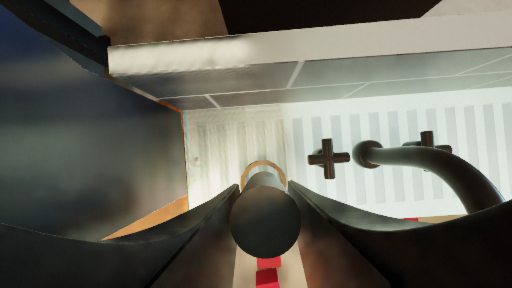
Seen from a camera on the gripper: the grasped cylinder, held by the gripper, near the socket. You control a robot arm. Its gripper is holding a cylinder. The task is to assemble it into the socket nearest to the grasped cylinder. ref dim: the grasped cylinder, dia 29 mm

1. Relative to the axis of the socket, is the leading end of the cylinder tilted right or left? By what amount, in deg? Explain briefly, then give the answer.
Leading end at (264, 188)
50 mm back along its center line: (264, 201)
If it were straight, that would be at (267, 205)
The difference has a component of 2.6 px left
At about 1.7 px/mm, that's 2.6 / 1.7 = 1.5 mm
Its rear end leans asin(1.5 / 50) = 2° that way, so its leading end points right
Answer: right, 2°
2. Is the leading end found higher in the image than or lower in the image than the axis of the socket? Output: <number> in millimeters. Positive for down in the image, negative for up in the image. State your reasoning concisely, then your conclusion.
Leading end at (264, 188), socket at (263, 183)
Gap along the axis ≈ 9.1 mm
Pushed straight in, it lands at (263, 186)
Its miss has a component of 2.9 px down in the image
Scale that way ≈ 1.15 px/mm
Offset = 2.9 / 1.15 = 2.5 mm
Answer: 2.5
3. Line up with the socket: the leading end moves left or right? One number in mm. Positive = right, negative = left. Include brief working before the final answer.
Leading end at (264, 188), socket at (263, 183)
Gap along the axis ≈ 9.1 mm
Pushed straight in, it lands at (263, 186)
Its miss has a component of 0.2 px right
Scale that way ≈ 1.15 px/mm
Offset = 0.2 / 1.15 = 0.2 mm
Answer: -0.2
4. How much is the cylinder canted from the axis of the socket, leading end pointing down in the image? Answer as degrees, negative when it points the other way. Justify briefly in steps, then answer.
Leading end at (264, 188)
50 mm back along its center line: (264, 201)
If it were straight, that would be at (267, 205)
The difference has a component of 4.3 px up in the image
At about 1.71 px/mm, that's 4.3 / 1.71 = 2.5 mm
Its rear end leans asin(2.5 / 50) = 3° that way, so its leading end points down in the image
Answer: 3
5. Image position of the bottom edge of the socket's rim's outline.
(263, 202)
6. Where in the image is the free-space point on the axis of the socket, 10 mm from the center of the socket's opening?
(263, 186)
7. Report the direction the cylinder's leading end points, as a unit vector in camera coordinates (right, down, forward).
[0.03, 0.07, 1.00]
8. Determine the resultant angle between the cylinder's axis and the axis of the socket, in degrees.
3°
